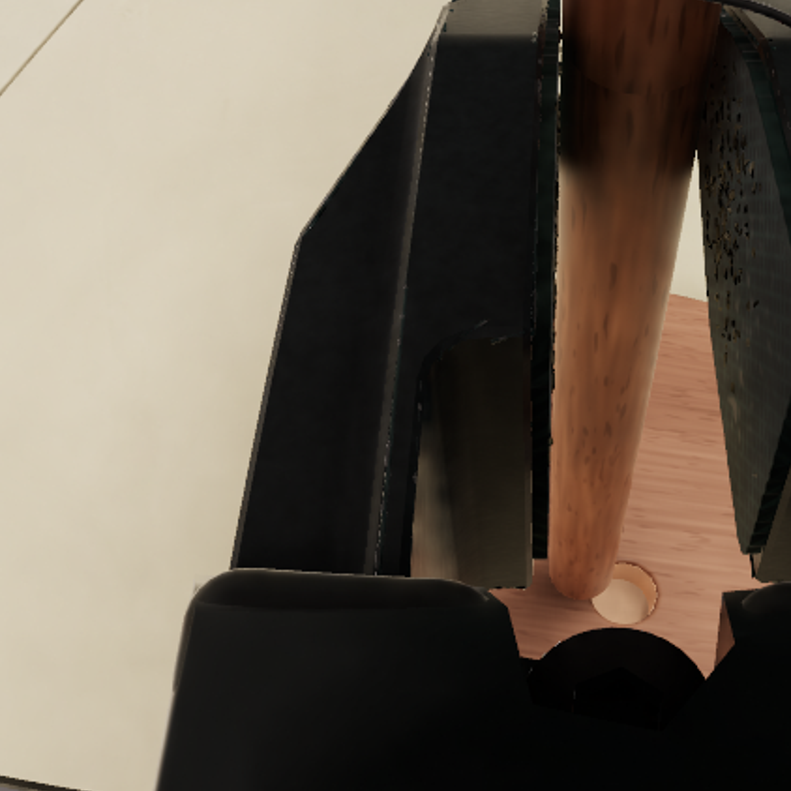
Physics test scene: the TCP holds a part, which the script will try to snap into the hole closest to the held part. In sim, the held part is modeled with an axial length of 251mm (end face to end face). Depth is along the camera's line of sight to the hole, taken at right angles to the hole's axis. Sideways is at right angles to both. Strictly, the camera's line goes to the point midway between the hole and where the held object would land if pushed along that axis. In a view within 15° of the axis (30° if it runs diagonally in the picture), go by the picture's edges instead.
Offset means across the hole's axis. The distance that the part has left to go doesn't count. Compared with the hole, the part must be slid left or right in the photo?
Right

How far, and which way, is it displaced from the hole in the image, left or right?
9.1 mm left

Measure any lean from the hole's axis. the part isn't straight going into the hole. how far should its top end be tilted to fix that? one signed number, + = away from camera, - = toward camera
+6.2°

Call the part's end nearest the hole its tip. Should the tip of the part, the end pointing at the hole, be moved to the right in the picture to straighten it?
No

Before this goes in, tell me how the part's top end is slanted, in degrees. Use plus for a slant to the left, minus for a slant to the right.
+2.6°

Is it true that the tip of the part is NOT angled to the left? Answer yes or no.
yes
